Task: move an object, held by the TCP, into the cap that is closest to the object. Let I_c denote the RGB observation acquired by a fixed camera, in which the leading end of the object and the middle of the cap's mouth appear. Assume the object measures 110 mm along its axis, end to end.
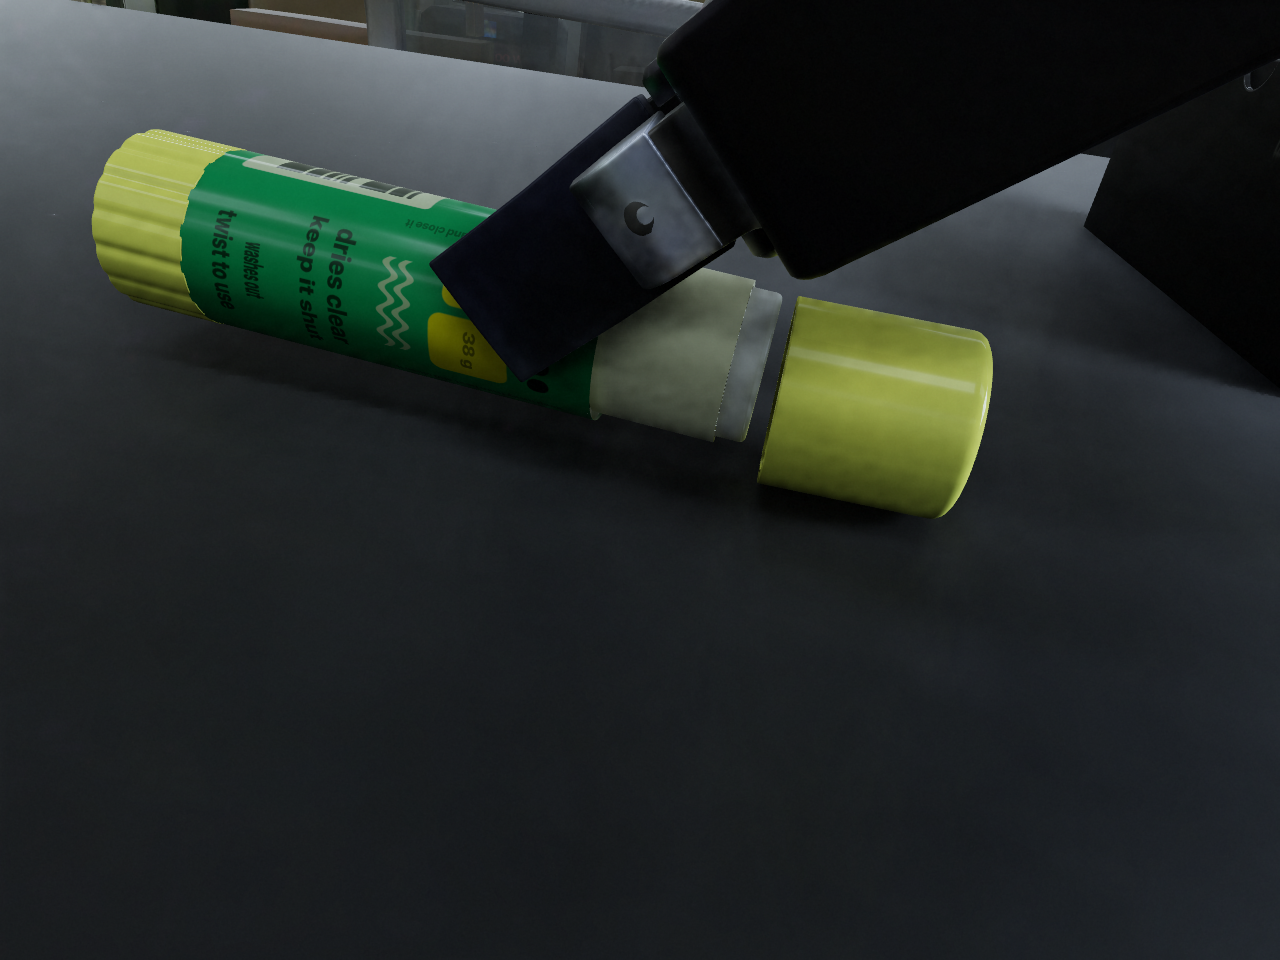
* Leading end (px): x=763, y=369
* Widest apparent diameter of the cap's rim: 173 px
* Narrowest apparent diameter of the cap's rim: 3 px
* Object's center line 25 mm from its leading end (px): x=616, y=333
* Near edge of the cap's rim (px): x=778, y=392
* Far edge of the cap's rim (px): x=775, y=389
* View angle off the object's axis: 90°
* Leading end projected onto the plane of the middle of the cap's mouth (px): x=780, y=373
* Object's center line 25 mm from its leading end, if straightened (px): x=615, y=340
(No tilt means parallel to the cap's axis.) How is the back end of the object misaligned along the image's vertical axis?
Tilted up
